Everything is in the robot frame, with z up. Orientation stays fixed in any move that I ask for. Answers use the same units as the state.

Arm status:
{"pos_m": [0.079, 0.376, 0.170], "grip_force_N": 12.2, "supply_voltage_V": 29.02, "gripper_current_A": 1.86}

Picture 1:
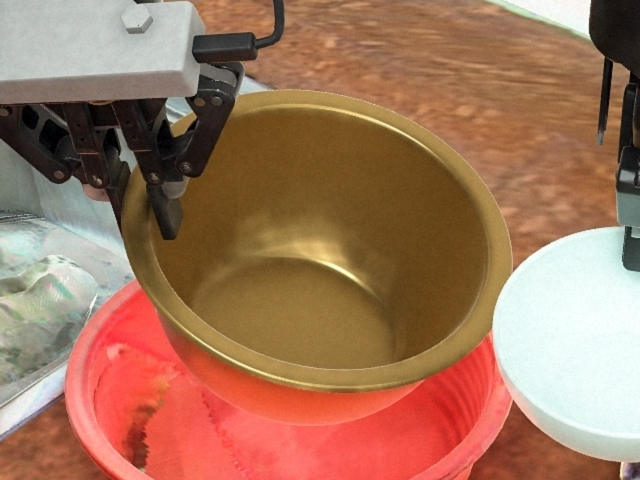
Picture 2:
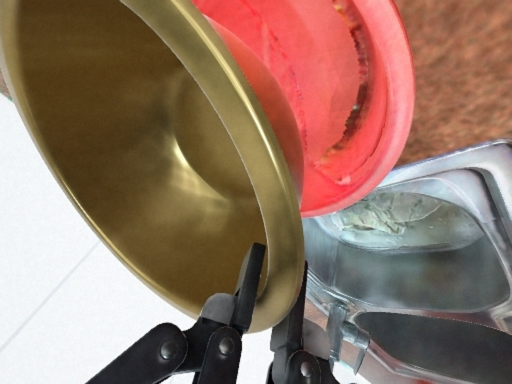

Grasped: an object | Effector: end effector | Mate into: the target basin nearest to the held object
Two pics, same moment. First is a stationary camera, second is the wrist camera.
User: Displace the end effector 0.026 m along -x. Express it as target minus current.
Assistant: [-0.026, 0.000, 0.000]

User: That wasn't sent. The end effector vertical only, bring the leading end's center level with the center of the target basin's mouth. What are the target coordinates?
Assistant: [0.079, 0.376, 0.152]
